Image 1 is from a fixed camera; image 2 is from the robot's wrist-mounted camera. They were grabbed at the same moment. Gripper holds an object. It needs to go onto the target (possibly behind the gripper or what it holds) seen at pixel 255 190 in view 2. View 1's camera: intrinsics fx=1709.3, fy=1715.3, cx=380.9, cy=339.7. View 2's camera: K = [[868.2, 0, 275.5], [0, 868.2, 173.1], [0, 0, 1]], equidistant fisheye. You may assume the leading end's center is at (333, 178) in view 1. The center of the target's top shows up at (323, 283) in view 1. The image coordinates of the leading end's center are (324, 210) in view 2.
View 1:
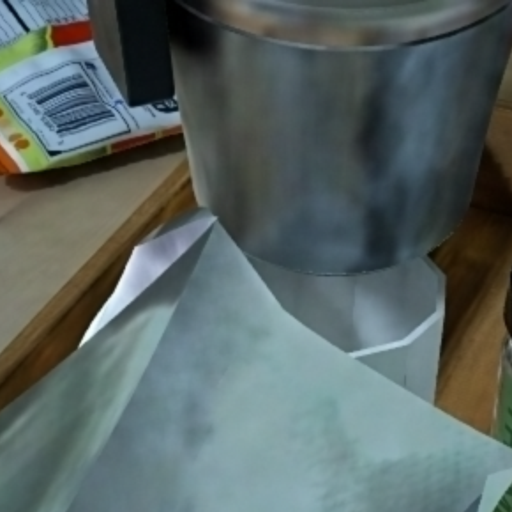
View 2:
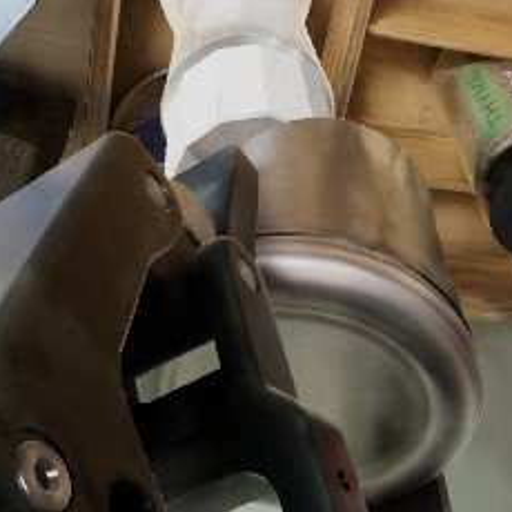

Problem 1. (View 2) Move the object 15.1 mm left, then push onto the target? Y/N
No. Tilt the object's rear end 11° right, pivoting on its leading end. Then make that move, and slide it straight on.
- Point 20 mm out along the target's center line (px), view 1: (329, 181)
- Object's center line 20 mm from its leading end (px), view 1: (335, 87)
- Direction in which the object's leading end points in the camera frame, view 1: [-0.04, 0.68, 0.73]
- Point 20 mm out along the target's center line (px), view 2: (260, 241)
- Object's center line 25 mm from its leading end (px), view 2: (315, 280)
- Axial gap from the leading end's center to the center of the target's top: 11.6 mm
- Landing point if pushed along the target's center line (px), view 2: (318, 182)
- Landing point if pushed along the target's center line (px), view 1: (329, 235)
